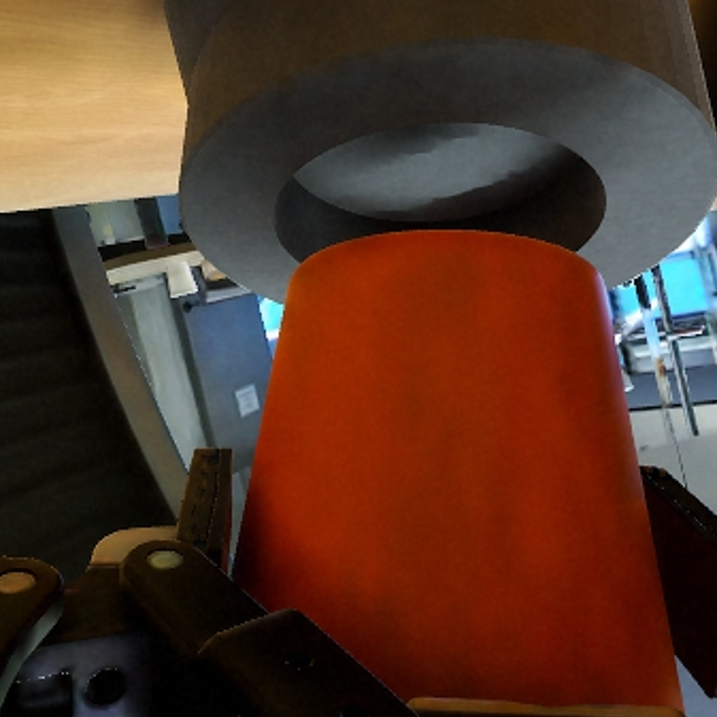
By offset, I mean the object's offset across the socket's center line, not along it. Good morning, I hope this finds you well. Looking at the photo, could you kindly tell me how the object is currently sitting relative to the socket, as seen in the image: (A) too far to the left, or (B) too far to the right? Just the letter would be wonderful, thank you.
B

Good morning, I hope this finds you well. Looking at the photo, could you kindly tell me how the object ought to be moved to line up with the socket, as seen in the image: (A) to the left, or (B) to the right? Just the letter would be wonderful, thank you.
A

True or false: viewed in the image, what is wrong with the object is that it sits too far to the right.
True

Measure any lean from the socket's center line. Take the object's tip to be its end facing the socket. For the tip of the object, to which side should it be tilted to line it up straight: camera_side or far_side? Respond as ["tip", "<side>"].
["tip", "far_side"]

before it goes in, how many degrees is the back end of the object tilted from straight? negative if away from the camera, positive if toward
-11°

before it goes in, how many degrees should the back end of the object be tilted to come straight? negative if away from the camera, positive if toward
+11°

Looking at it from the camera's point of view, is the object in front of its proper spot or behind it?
front

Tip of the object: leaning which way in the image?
Right
